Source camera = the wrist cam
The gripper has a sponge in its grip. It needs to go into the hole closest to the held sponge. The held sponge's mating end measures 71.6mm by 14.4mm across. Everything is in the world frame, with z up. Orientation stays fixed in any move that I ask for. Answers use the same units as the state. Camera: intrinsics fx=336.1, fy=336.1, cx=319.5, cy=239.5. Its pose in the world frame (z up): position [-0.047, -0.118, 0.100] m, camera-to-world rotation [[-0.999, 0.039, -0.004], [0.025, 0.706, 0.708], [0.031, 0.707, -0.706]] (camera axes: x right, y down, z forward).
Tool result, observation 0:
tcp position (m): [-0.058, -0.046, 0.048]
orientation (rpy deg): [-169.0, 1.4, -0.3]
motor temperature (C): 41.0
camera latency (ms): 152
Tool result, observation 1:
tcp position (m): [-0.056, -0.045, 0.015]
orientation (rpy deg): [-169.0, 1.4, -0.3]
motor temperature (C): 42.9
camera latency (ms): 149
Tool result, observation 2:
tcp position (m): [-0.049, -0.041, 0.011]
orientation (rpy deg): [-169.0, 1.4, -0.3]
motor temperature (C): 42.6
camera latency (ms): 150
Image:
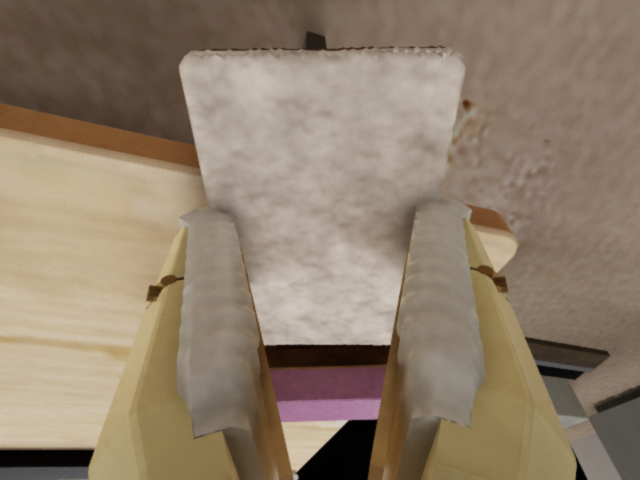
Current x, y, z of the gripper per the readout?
[-0.049, -0.041, 0.011]
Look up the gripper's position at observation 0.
[-0.058, -0.046, 0.048]
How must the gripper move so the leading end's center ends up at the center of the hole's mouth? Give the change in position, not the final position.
[0.006, 0.005, 0.003]
